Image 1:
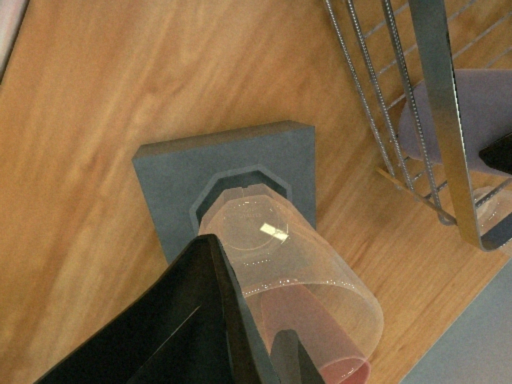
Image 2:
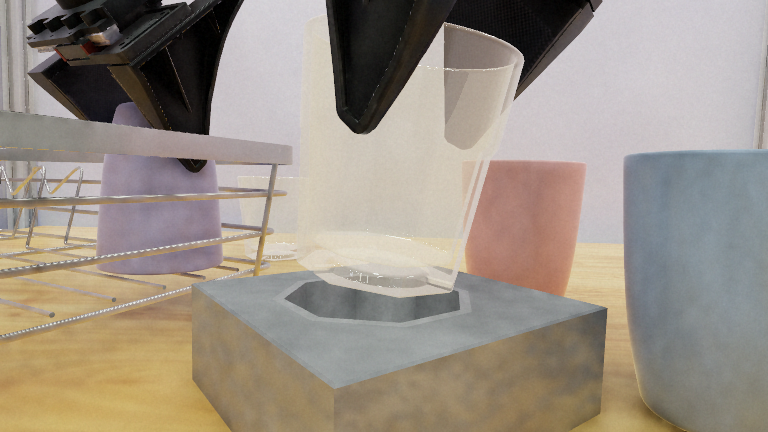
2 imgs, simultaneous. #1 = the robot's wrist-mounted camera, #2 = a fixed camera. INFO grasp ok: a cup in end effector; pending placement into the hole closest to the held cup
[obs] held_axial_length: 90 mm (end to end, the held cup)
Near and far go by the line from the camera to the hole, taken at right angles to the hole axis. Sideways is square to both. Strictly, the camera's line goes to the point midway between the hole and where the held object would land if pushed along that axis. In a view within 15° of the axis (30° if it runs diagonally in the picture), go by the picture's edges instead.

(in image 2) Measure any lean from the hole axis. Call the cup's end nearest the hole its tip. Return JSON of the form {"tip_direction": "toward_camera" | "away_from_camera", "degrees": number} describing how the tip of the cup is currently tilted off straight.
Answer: {"tip_direction": "away_from_camera", "degrees": 4}
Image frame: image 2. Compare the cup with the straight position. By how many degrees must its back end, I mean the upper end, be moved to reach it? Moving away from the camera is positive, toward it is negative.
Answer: +4°
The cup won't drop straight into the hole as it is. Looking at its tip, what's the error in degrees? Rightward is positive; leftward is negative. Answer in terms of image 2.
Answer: -7°
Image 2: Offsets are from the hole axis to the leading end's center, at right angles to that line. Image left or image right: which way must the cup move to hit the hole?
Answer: Image left
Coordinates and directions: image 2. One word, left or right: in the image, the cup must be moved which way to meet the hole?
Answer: left
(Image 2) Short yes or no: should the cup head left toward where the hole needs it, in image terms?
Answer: Yes
